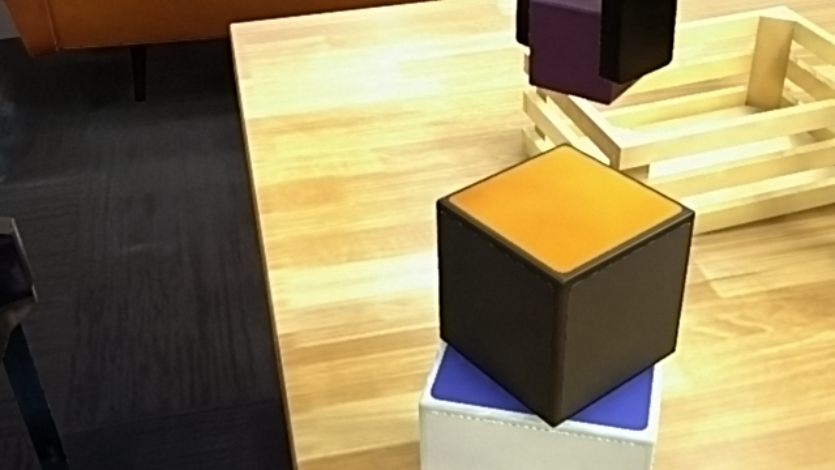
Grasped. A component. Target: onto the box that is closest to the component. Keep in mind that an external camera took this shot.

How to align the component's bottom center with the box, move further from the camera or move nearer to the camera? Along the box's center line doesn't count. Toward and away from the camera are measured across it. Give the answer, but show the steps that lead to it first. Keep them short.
Bottom at (589, 79), box at (563, 203)
Gap along the axis ≈ 35.6 mm
Pushed straight on, it lands at (582, 187)
Its miss has a component of 17.0 px further from the camera
Scale that way ≈ 1.82 px/mm
Offset = 17.0 / 1.82 = 9.3 mm
So: Nearer
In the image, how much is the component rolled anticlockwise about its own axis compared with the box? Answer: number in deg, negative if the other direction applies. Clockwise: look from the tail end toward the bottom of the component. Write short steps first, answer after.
Across its bottom, its midline runs from (550, 69) to (631, 89)
Matched to the box, that would run from (557, 64) to (623, 93)
So it's rolled about 16° anticlockwise
So: +16
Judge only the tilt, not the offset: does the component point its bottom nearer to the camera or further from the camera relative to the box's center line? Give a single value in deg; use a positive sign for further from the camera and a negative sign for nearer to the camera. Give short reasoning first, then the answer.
If it were straight, the component would be seen about 64° from end-on
It's seen about 64° from end-on
Its tail end leans 64 - 64 = 0°
So: 0
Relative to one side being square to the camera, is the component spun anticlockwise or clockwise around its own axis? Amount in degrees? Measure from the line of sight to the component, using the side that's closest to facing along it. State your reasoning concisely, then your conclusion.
Across its bottom, its midline runs from (550, 69) to (631, 89)
Square to the camera, that would run from (544, 77) to (635, 80)
So it's rolled about 27° clockwise
So: Clockwise, 27°
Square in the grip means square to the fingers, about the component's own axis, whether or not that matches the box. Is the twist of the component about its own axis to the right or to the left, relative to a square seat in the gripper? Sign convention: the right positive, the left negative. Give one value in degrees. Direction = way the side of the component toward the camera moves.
+16
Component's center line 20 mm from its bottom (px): (593, 10)
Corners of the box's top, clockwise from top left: (433, 198), (565, 139), (698, 209), (561, 282)
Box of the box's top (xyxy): [433, 139, 698, 282]
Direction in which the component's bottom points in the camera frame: [0.05, 0.83, 0.56]
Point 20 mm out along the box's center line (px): (567, 143)
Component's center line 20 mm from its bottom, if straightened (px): (594, 10)
